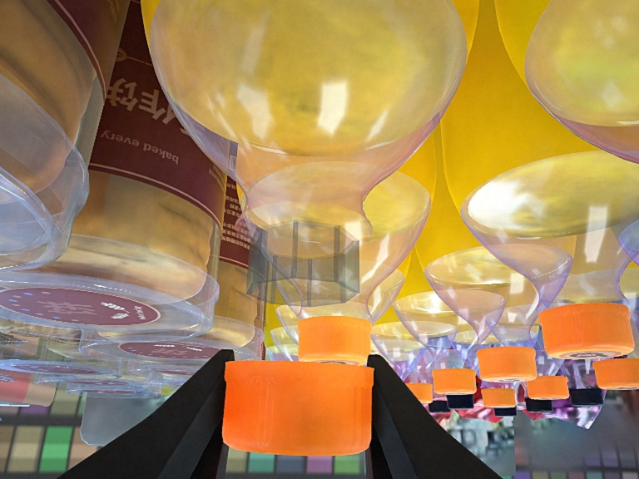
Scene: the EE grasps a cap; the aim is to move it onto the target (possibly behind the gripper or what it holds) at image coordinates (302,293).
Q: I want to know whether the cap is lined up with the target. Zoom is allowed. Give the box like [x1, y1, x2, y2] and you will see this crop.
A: [170, 169, 480, 479]
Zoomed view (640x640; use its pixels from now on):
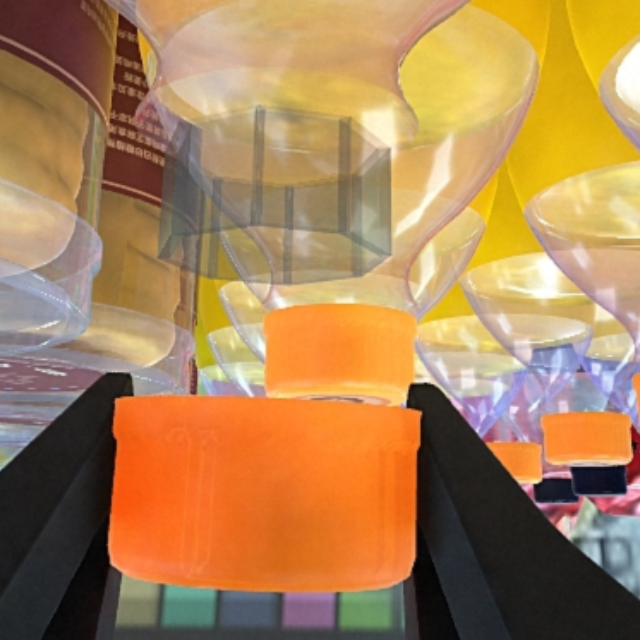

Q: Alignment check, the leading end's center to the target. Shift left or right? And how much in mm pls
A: left, 0.1 mm

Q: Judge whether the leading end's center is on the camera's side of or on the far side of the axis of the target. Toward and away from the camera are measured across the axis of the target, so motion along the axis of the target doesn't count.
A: camera's side

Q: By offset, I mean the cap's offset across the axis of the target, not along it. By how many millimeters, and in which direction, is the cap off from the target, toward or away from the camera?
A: 2.1 mm toward the camera

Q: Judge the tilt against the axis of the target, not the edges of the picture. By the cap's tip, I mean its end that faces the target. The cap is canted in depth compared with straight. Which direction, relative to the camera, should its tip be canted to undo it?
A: Away from the camera

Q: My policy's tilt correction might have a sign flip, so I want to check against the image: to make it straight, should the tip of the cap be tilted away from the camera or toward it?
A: The tip should be tilted away from the camera.

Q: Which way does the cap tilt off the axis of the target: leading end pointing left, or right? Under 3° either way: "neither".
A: neither

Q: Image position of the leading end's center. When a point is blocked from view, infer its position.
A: [269, 407]

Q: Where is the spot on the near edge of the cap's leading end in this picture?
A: [269, 397]

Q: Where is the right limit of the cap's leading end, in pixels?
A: [421, 414]

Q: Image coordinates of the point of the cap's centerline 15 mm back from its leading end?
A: [261, 563]

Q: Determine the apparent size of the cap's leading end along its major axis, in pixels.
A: 308 px

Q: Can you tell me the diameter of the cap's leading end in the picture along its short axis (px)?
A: 18 px

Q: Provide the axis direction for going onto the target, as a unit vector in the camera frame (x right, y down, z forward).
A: [0.02, -0.93, 0.37]

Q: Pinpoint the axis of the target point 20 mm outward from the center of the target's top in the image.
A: [267, 443]

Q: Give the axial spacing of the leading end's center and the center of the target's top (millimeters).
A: 16.6 mm

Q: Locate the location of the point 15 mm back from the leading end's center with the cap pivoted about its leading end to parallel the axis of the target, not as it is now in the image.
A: [264, 564]

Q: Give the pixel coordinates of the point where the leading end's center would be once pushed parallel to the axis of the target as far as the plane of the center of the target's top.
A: [273, 251]
